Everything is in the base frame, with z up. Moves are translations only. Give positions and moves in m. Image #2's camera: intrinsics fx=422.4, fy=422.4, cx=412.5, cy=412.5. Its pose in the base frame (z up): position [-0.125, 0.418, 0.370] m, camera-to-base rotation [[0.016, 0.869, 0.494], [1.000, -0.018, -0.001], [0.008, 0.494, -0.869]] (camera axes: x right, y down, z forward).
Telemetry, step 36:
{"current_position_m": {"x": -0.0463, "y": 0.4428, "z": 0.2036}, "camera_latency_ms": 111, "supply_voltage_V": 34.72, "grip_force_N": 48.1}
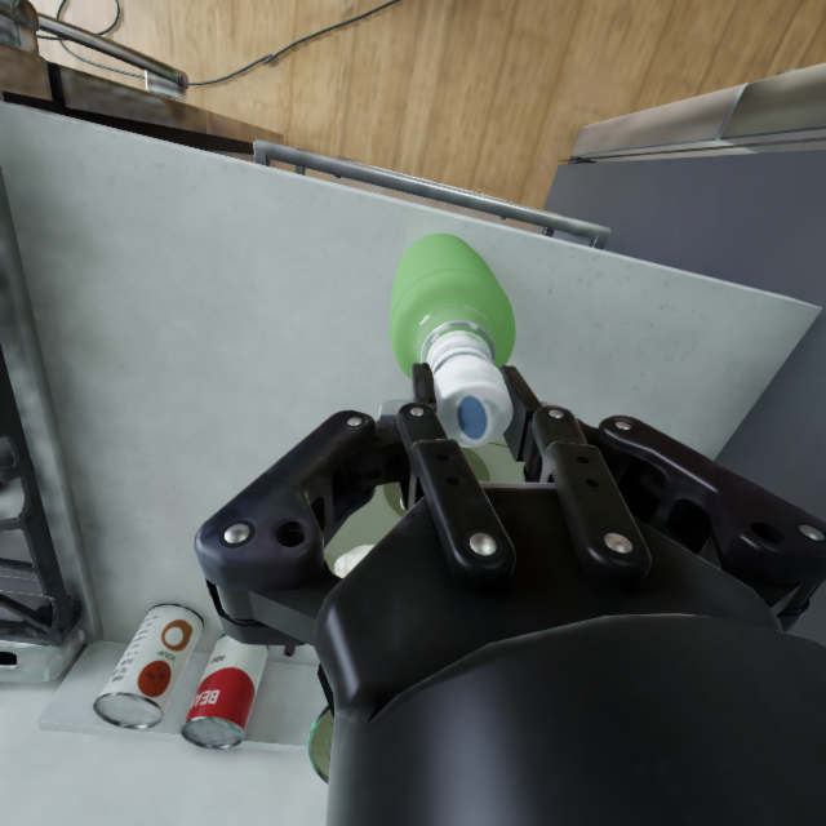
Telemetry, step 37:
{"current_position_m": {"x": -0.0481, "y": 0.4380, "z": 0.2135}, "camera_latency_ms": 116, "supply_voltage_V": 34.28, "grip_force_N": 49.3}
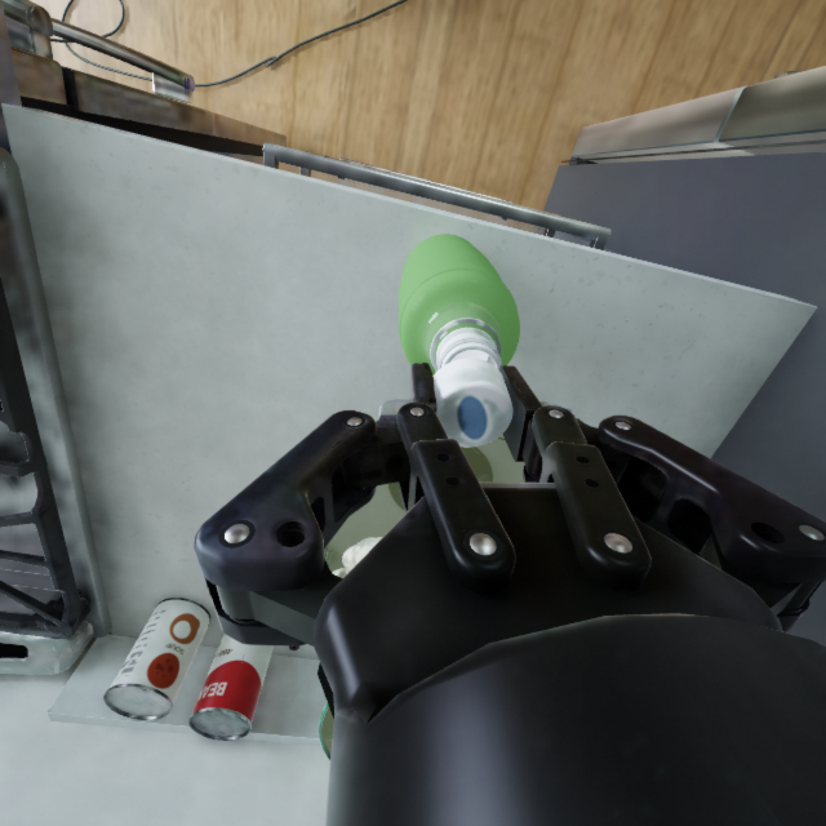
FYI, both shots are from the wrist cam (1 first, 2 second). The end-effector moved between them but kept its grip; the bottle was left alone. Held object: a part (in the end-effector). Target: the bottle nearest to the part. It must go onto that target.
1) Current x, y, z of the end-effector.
{"x": -0.0481, "y": 0.4380, "z": 0.2135}
